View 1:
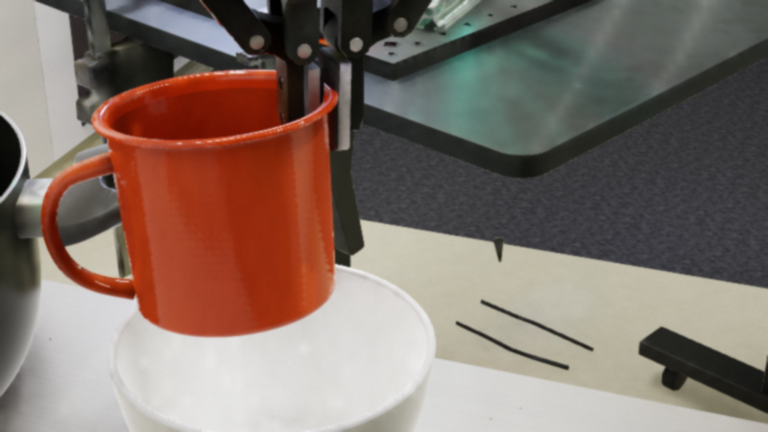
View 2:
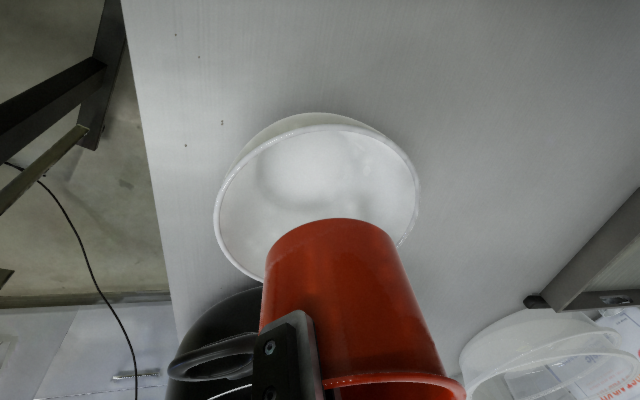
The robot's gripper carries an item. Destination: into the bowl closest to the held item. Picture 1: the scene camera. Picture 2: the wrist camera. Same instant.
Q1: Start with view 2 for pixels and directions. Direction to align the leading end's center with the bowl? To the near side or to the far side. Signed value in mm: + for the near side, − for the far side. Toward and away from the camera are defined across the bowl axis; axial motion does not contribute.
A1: 13.3
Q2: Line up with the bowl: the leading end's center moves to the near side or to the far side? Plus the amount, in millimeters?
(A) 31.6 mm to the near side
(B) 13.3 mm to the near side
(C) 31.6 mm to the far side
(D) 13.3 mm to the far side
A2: B
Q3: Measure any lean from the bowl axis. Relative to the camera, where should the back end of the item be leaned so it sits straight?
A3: Toward the camera
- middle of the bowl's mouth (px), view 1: [273, 338]
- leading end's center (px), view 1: [237, 295]
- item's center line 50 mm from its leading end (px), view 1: [224, 177]
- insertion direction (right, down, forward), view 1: [0.00, 0.88, 0.47]
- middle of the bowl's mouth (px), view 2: [322, 223]
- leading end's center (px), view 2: [330, 261]
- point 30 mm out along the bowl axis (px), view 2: [333, 259]
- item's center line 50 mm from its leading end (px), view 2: [343, 345]
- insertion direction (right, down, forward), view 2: [-0.18, -0.59, 0.78]
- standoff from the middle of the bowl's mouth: 19.7 mm
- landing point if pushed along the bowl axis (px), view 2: [324, 238]
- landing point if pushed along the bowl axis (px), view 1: [240, 337]
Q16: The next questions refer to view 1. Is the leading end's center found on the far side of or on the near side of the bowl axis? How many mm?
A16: far side, 2.5 mm
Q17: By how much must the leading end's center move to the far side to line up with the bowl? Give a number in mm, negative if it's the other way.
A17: -2.5
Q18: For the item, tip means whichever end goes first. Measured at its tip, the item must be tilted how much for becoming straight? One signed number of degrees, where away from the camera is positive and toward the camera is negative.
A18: +6.3°
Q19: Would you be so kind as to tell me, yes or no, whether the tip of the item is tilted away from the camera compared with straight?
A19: No
